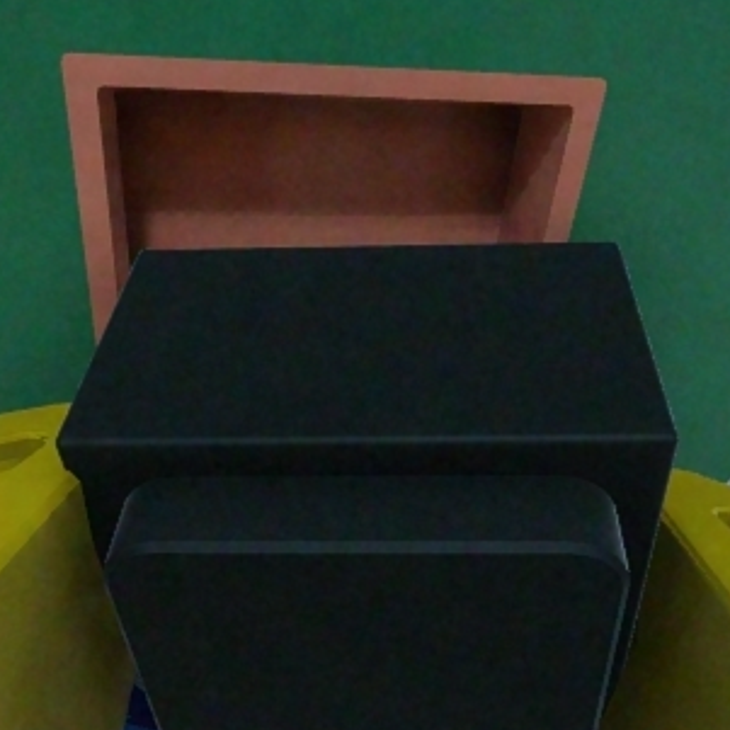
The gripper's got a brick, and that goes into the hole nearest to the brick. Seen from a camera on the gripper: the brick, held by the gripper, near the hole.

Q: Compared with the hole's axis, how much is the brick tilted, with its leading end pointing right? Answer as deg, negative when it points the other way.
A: 10.5
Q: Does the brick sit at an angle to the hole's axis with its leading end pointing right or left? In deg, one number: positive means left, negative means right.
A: -10.5
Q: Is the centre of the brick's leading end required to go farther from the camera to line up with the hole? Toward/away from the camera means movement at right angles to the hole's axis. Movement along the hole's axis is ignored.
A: No
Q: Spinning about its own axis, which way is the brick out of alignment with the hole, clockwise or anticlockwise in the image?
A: It's out anticlockwise.
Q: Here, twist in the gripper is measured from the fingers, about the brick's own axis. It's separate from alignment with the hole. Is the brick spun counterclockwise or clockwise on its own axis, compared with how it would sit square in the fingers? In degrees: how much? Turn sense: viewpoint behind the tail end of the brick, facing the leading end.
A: Counterclockwise, 6.8 degrees
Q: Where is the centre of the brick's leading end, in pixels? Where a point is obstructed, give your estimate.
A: [384, 425]
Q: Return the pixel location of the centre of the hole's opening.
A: [331, 302]
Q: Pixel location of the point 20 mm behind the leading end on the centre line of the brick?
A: [373, 644]
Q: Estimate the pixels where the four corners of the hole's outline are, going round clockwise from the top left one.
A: [95, 85], [575, 105], [494, 452], [134, 462]
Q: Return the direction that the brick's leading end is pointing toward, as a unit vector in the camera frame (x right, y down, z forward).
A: [0.04, -0.67, 0.75]
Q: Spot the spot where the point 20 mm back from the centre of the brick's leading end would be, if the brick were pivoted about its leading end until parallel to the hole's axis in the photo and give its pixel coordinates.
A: [433, 637]
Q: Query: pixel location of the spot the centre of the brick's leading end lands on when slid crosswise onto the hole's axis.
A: [347, 381]
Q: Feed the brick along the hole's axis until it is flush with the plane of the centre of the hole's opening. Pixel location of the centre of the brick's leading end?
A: [365, 345]
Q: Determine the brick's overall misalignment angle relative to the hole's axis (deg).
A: 10.5 degrees
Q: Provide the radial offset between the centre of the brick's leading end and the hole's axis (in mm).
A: 5.3 mm
